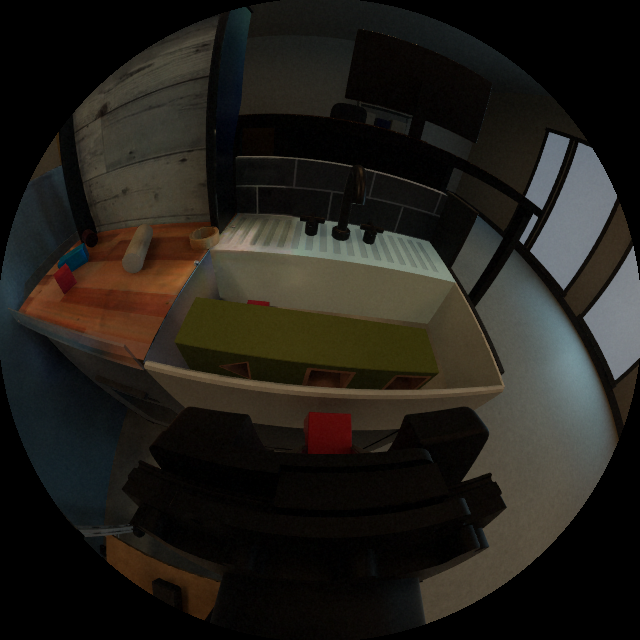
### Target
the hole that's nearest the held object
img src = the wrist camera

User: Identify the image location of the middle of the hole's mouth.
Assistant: (327, 380)

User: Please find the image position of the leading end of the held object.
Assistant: (326, 416)

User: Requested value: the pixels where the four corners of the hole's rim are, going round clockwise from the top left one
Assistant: (310, 370), (351, 373), (340, 389), (305, 386)

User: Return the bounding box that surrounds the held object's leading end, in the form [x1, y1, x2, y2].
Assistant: [303, 411, 351, 420]

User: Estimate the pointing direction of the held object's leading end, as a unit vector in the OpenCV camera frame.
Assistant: [0.02, -0.80, 0.60]

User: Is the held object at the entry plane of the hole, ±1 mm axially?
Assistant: No

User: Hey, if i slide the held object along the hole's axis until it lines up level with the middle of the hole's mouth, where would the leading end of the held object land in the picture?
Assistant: (326, 376)

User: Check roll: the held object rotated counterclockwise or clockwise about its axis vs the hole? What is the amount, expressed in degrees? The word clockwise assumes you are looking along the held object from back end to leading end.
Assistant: 0 degrees

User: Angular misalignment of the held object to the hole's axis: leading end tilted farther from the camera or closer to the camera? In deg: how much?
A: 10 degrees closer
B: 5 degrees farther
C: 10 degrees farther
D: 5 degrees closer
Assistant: D

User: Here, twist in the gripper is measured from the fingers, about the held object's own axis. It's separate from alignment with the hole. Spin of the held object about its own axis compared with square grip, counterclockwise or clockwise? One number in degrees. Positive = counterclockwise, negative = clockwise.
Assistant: -13

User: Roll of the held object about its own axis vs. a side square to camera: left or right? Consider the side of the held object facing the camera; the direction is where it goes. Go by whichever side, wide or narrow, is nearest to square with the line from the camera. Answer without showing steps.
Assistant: Right

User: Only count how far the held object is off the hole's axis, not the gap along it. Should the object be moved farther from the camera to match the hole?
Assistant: Yes

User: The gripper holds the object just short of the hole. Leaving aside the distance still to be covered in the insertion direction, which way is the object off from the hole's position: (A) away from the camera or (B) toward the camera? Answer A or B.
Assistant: B
